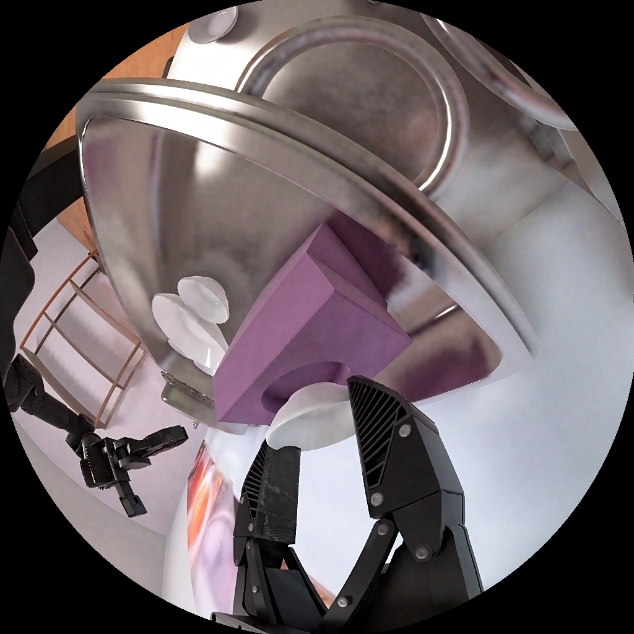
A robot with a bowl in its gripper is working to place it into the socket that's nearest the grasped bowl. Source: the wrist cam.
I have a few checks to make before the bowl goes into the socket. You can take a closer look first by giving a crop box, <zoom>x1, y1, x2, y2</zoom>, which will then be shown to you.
<zoom>180, 300, 380, 500</zoom>
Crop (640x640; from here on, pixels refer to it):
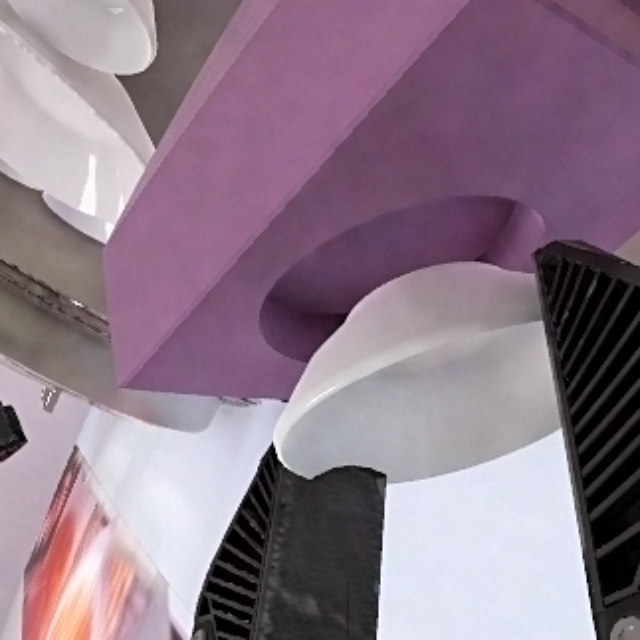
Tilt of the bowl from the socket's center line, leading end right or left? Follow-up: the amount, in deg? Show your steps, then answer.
Leading end at [430, 313]
20 mm back along its center line: [461, 400]
If it were straight, that would be at [468, 399]
The difference has a component of 6.6 px left
At about 5.32 px/mm, that's 6.6 / 5.32 = 1.2 mm
Its tail end leans asin(1.2 / 20) = 3° that way, so its leading end points right
So: right, 3°
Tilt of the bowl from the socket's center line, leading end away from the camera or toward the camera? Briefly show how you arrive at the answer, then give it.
Leading end at [430, 313]
20 mm back along its center line: [461, 400]
If it were straight, that would be at [468, 399]
The difference has a component of 1.9 px toward the camera
At about 1.5 px/mm, that's 1.9 / 1.5 = 1.3 mm
Its tail end leans asin(1.3 / 20) = 4° that way, so its leading end points away from the camera
So: away
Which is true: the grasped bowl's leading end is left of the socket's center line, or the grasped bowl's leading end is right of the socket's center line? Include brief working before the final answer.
Leading end at [430, 313], socket at [408, 292]
Gap along the axis ≈ 6.7 mm
Pushed straight in, it lands at [419, 287]
Its miss has a component of 12.3 px right
Scale that way ≈ 4.83 px/mm
Offset = 12.3 / 4.83 = 2.5 mm
So: right
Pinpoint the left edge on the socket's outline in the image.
[268, 345]
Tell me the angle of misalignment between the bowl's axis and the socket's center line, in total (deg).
5°
